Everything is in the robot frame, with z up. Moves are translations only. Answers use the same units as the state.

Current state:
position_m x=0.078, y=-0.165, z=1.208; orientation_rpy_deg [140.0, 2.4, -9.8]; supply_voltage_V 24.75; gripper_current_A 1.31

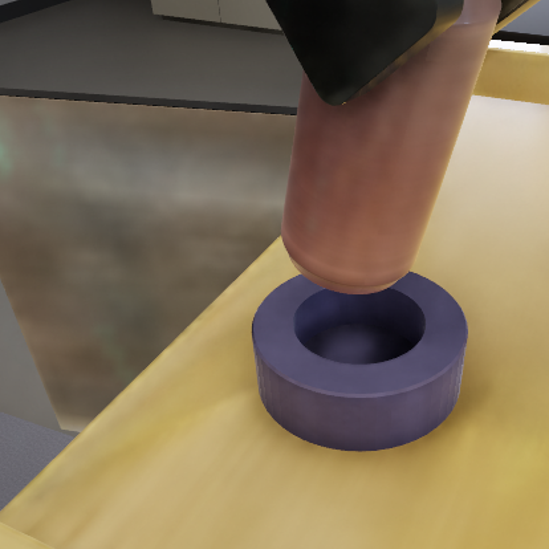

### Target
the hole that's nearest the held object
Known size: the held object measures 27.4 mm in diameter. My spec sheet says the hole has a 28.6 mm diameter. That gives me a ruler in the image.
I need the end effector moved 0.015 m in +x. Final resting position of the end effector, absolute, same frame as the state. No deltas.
x=0.093, y=-0.165, z=1.208
